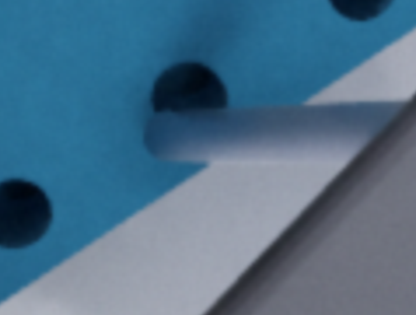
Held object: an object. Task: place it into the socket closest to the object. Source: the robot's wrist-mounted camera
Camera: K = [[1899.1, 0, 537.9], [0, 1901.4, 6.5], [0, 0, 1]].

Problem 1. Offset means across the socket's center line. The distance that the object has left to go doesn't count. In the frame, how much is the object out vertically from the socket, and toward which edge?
3.1 mm, toward the bottom edge
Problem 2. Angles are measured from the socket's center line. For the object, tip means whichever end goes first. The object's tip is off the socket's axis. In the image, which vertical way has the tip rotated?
Down
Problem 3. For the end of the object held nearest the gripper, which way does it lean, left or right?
right
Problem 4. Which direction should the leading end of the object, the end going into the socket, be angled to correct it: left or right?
right
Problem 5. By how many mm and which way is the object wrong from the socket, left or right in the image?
3.1 mm left
